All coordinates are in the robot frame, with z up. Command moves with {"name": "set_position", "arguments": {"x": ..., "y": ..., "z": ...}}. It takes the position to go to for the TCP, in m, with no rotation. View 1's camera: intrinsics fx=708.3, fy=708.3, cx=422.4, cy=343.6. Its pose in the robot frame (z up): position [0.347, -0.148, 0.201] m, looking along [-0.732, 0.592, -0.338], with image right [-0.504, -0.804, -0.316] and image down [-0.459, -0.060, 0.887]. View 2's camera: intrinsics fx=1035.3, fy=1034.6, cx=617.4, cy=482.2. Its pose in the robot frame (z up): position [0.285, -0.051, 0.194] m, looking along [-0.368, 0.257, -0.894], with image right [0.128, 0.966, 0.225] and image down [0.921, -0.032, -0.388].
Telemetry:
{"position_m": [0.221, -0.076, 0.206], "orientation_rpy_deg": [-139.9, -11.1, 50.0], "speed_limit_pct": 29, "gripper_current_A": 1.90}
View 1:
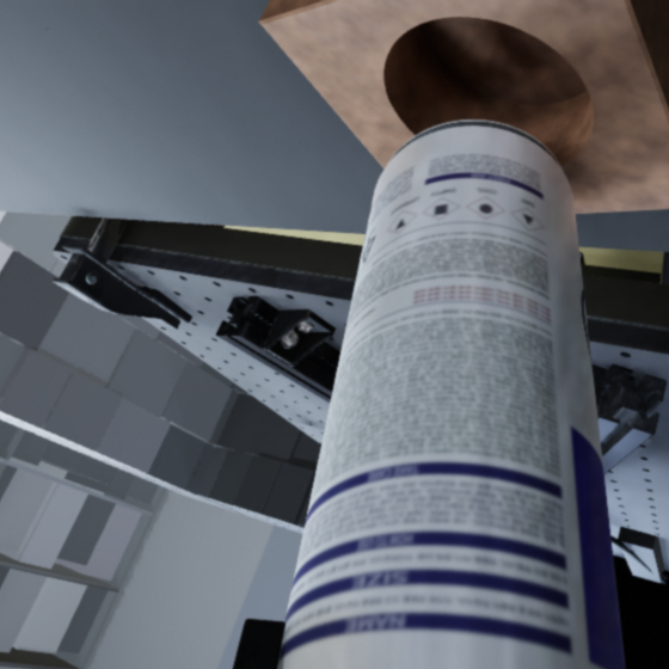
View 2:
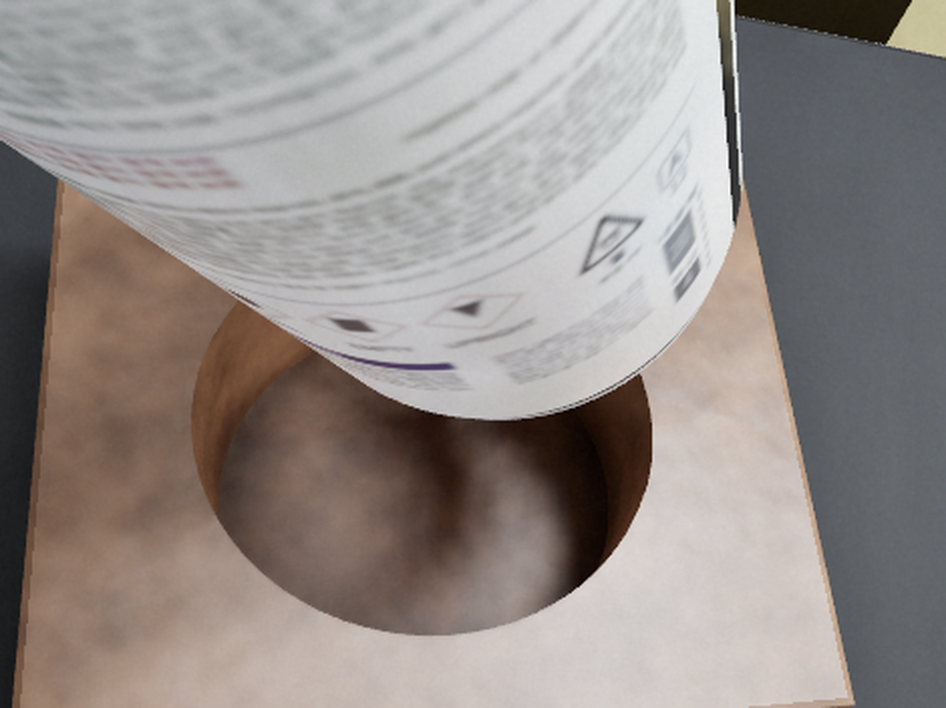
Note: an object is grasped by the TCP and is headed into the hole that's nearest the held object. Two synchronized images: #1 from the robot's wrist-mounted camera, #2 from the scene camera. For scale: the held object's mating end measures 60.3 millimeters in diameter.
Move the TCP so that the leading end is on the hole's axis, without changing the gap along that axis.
{"name": "set_position", "arguments": {"x": 0.243, "y": -0.086, "z": 0.206}}
